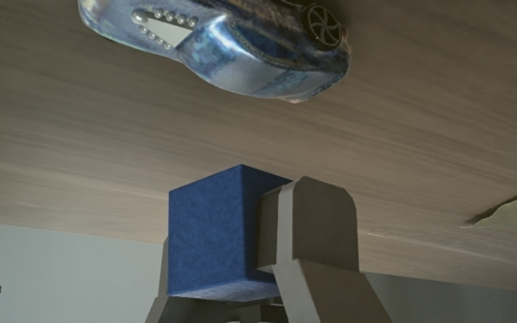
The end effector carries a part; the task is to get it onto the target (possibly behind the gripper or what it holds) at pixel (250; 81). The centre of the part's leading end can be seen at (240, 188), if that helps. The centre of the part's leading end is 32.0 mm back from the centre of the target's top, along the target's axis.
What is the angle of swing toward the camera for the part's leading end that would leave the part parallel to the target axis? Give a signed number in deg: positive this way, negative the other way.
-0.7

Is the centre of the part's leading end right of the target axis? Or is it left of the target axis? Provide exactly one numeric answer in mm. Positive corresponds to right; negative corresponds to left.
-3.2

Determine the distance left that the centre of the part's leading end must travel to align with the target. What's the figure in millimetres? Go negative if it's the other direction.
-3.2

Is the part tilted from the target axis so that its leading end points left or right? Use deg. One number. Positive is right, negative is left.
-0.9

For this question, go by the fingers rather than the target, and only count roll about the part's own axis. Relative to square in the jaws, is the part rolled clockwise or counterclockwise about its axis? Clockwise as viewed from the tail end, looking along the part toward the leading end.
Clockwise

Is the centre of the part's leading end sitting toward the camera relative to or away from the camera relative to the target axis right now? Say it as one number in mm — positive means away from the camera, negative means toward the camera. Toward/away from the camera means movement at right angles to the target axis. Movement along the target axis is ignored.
-4.5

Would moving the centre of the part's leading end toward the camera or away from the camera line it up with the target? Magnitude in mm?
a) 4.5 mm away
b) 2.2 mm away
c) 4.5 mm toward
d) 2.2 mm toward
a

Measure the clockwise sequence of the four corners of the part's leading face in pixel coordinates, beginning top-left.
(167, 190), (241, 162), (313, 185), (240, 208)

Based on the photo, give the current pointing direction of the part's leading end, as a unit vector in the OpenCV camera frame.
[-0.05, -0.93, 0.35]

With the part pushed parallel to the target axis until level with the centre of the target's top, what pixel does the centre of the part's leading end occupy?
(238, 72)

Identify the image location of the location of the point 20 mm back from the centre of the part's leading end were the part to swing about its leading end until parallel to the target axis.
(242, 271)
